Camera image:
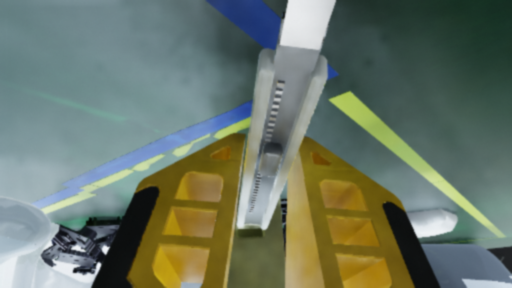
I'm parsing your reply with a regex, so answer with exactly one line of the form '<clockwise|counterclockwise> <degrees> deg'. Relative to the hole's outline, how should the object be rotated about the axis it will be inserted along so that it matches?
counterclockwise 8 deg
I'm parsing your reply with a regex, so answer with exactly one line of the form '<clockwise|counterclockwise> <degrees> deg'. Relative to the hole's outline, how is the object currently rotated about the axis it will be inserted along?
clockwise 8 deg
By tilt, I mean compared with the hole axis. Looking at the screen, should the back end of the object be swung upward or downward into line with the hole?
downward
